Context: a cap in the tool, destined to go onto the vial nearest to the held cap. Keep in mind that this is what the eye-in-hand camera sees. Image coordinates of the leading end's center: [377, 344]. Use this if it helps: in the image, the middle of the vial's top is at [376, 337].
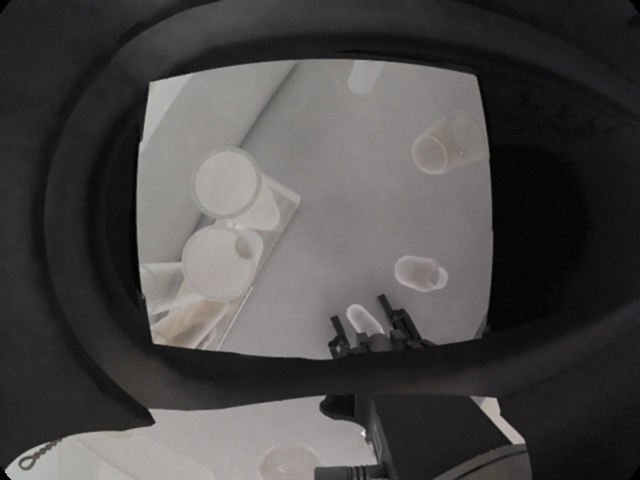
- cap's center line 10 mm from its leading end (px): [380, 349]
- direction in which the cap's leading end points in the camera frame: [0.00, -0.06, 1.00]
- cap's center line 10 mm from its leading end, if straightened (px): [381, 348]
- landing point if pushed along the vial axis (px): [371, 337]
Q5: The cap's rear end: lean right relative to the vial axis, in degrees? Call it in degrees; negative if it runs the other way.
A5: -5
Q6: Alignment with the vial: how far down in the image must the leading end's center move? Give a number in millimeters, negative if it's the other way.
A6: +0.6
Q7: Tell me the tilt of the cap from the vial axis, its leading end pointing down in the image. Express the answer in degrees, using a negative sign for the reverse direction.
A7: -3
